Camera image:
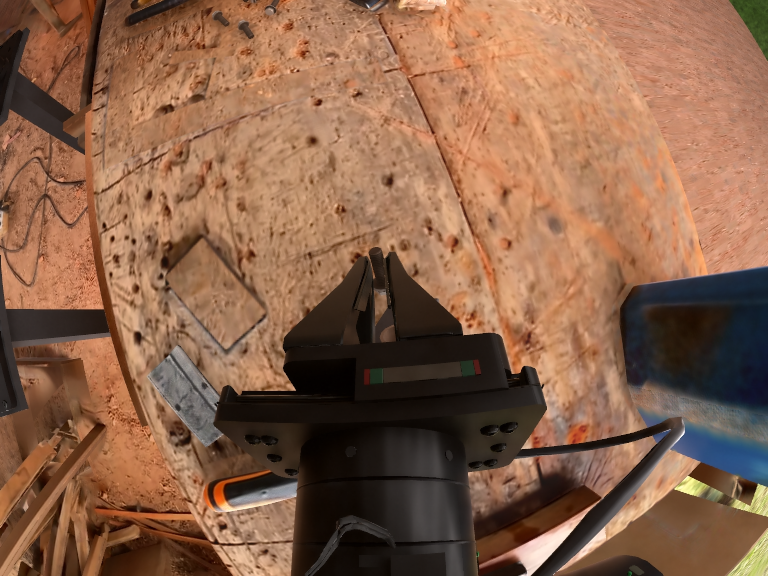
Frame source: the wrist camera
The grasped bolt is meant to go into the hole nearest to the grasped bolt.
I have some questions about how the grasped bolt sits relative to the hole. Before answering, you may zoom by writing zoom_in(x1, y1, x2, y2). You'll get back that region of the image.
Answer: zoom_in(310, 240, 490, 420)
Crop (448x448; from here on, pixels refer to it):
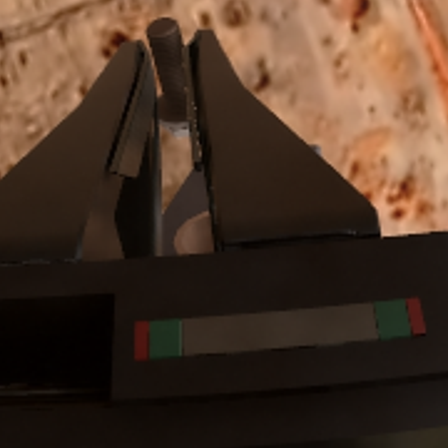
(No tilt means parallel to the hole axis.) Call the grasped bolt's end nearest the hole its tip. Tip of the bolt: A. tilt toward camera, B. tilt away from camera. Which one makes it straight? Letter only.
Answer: A
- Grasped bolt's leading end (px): [187, 125]
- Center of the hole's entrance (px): [215, 235]
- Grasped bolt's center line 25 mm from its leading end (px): [162, 30]
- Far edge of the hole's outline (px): [210, 214]
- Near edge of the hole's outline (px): [220, 256]
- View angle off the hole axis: 51.7 degrees
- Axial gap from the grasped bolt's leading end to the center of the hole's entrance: 31 mm
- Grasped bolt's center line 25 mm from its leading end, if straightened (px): [161, 23]
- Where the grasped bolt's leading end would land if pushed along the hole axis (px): [214, 233]
